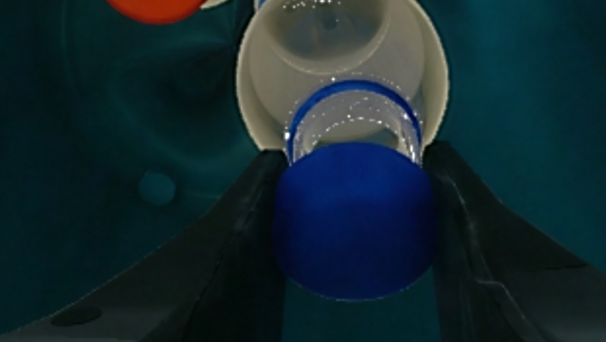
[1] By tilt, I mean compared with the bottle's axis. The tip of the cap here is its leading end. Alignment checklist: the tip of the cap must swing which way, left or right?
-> left

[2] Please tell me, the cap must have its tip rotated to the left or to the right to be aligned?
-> To the left.

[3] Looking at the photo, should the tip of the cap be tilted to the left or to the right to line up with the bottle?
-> To the left.

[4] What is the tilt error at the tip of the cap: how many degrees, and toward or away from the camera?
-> 16.3° toward the camera

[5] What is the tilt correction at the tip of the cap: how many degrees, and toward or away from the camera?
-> 16.3° away from the camera

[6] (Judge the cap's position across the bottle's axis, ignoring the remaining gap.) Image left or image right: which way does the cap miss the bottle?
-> Image left
